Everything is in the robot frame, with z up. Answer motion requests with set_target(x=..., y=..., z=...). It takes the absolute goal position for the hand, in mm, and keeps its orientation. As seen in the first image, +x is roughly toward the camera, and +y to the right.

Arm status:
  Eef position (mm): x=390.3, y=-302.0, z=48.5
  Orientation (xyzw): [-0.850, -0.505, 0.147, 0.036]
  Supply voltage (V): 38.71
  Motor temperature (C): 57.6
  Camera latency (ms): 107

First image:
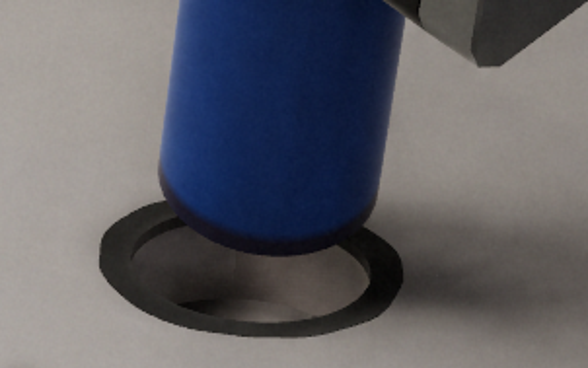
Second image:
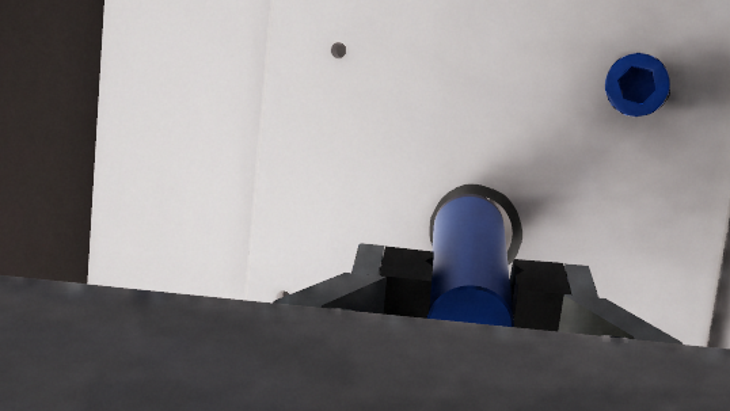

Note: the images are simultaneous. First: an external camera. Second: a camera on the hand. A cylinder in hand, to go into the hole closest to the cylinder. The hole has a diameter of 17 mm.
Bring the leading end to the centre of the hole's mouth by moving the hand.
set_target(x=392.6, y=-302.3, z=42.9)
